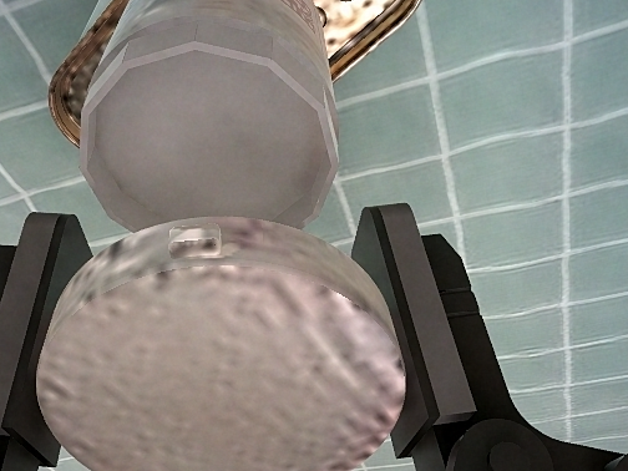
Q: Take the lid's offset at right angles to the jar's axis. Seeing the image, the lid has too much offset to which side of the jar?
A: The right

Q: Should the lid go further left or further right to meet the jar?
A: left

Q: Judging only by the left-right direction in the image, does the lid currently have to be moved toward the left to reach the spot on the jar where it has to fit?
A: Yes

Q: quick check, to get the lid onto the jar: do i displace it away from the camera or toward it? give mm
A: toward the camera, 10.2 mm

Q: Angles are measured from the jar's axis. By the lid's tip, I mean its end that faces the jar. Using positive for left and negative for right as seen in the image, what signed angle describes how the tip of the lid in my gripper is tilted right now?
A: 3°

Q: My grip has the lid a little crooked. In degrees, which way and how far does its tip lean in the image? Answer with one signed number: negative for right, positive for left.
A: 3°

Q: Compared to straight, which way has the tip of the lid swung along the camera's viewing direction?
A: Away from the camera

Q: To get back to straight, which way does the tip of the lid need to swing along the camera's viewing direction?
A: Toward the camera

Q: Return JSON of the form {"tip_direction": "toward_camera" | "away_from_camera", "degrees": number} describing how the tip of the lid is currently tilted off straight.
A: {"tip_direction": "away_from_camera", "degrees": 7}
